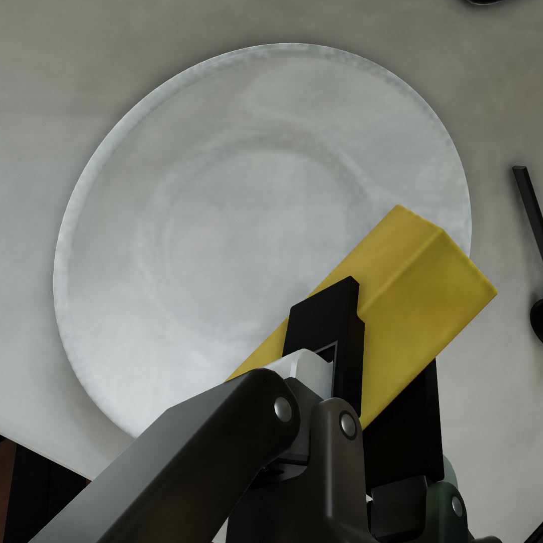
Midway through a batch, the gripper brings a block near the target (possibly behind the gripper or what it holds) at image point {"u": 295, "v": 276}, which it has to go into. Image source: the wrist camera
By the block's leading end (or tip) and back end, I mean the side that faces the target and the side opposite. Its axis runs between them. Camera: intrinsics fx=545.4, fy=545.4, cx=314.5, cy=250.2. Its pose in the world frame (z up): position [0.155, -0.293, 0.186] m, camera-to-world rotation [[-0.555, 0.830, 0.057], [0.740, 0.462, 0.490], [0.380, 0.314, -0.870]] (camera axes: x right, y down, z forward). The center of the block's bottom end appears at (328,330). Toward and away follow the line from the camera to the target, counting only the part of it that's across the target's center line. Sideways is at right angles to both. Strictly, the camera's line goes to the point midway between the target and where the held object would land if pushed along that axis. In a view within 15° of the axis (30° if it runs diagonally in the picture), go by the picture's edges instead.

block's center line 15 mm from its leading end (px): (346,355)
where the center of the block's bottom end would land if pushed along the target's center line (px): (312,313)
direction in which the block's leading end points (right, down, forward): [-0.31, -0.33, 0.89]

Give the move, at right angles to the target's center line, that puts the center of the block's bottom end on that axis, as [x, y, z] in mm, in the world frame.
[-7.6, -13.1, 0.0]

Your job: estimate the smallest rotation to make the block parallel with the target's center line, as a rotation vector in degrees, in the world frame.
[-3, -3, 0]

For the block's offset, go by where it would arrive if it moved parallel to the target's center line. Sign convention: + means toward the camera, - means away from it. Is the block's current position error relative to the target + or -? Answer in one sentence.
The error is -.

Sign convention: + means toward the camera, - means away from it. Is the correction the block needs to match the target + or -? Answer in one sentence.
The correction is +.
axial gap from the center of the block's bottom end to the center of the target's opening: 12.5 mm
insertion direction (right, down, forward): [-0.38, -0.31, 0.87]

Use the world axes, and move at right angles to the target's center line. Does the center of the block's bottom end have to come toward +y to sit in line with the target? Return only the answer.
no

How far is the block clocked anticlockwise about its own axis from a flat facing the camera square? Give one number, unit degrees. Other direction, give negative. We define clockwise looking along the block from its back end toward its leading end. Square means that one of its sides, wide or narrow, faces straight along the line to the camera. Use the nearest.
+11
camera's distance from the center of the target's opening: 17.0 cm
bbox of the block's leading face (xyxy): [197, 200, 450, 450]
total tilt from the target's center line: 4°
